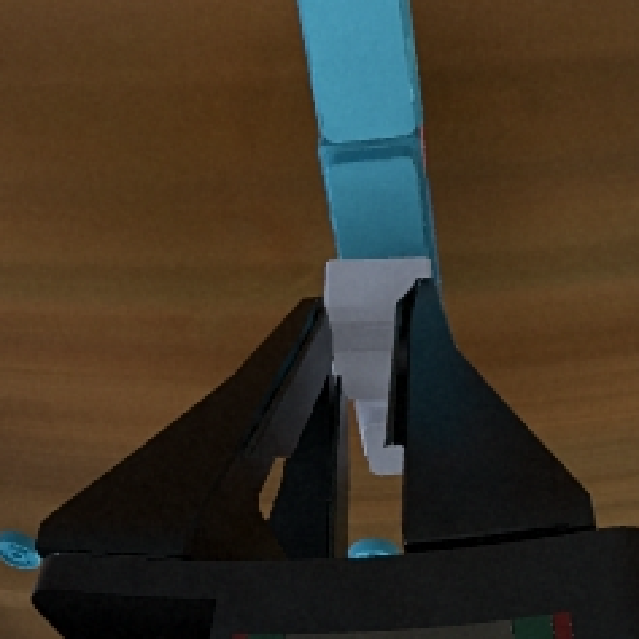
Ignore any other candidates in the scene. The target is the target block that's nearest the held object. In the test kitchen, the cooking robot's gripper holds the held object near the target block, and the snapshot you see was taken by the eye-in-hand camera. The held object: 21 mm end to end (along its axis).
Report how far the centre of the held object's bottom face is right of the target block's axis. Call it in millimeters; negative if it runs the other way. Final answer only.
-0.2
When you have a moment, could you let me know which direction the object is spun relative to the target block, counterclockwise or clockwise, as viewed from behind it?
Clockwise
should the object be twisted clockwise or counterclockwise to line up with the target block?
counterclockwise
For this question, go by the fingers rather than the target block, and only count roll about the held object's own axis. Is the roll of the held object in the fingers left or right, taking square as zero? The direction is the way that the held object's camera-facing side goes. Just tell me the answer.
right
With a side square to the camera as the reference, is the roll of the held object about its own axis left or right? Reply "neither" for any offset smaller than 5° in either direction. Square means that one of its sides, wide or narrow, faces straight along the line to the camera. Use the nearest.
neither
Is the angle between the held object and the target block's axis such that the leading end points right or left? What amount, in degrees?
0.5° right
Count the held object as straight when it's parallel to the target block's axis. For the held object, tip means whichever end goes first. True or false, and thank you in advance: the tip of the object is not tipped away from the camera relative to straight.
True
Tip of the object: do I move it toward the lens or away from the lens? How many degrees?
Away from the lens, 12.4°
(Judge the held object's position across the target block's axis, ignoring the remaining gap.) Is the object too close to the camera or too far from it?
Too far
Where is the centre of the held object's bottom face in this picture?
(381,289)
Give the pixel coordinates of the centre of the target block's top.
(381,239)
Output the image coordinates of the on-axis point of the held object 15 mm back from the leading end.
(381,351)
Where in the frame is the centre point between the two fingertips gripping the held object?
(380,321)
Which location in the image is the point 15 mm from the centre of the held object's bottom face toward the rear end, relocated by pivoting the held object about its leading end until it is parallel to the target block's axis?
(381,340)
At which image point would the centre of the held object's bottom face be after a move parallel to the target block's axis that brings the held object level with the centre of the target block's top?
(380,270)
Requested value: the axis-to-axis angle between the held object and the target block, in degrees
12.4
